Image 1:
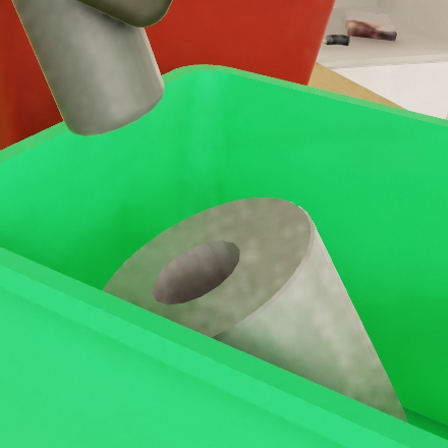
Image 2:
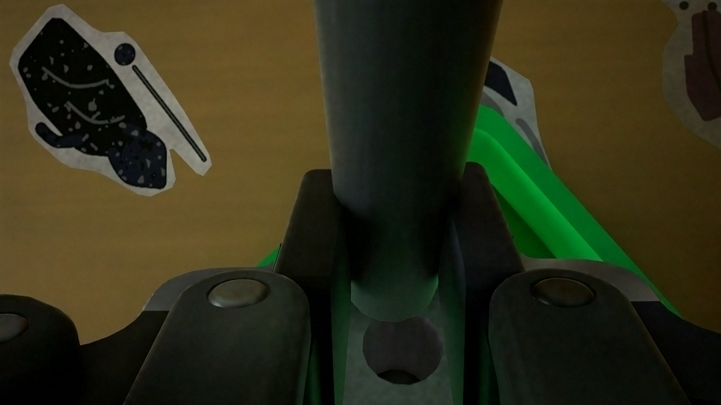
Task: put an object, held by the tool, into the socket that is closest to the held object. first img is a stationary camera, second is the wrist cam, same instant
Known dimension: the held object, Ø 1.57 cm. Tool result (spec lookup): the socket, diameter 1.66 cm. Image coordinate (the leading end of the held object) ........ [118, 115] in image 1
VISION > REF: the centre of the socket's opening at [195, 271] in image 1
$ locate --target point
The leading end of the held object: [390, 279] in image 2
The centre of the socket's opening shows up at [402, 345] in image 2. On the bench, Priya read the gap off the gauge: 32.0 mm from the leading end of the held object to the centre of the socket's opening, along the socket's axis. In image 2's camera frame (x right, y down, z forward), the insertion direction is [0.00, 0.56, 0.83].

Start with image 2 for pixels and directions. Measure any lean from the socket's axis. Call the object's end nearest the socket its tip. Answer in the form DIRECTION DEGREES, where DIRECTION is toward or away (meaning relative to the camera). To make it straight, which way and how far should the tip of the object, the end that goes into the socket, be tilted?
toward 8
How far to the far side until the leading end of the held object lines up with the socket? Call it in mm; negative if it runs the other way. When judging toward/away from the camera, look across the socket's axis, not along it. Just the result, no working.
2.0
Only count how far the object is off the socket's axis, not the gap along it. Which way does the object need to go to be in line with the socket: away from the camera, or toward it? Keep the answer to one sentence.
It needs to go away from the camera.
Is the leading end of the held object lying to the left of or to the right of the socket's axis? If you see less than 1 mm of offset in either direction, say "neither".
Left
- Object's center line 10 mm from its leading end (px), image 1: [93, 52]
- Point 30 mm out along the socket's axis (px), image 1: [110, 127]
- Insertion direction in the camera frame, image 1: [0.51, 0.73, 0.46]
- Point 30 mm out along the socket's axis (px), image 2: [411, 277]
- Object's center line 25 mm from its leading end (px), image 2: [393, 218]
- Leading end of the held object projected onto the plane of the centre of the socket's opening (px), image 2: [385, 352]
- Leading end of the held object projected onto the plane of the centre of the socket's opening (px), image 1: [210, 274]
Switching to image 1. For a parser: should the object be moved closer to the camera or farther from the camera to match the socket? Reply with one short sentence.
It should be moved farther from the camera.
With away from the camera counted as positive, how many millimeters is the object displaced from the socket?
-3.5 mm
